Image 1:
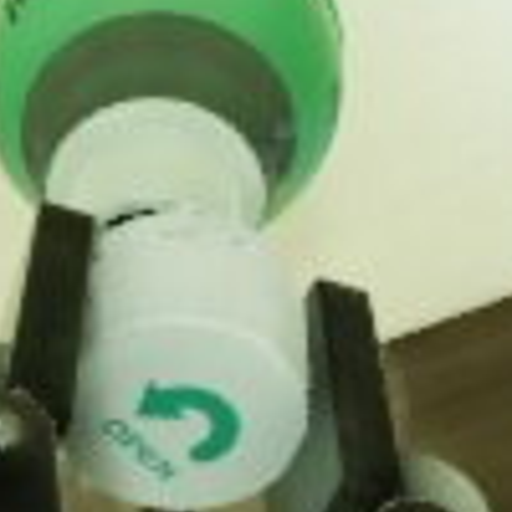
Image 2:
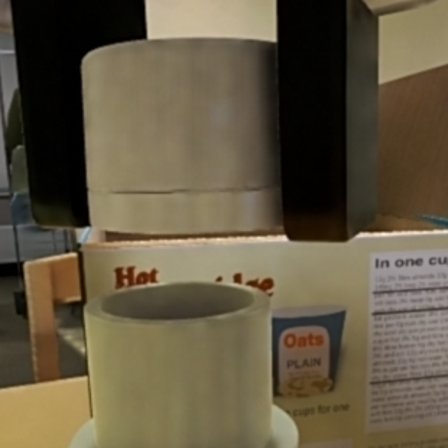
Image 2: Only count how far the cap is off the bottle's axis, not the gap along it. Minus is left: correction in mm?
-4 mm

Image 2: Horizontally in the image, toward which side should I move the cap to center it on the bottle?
The left.

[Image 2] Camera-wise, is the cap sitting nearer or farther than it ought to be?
farther
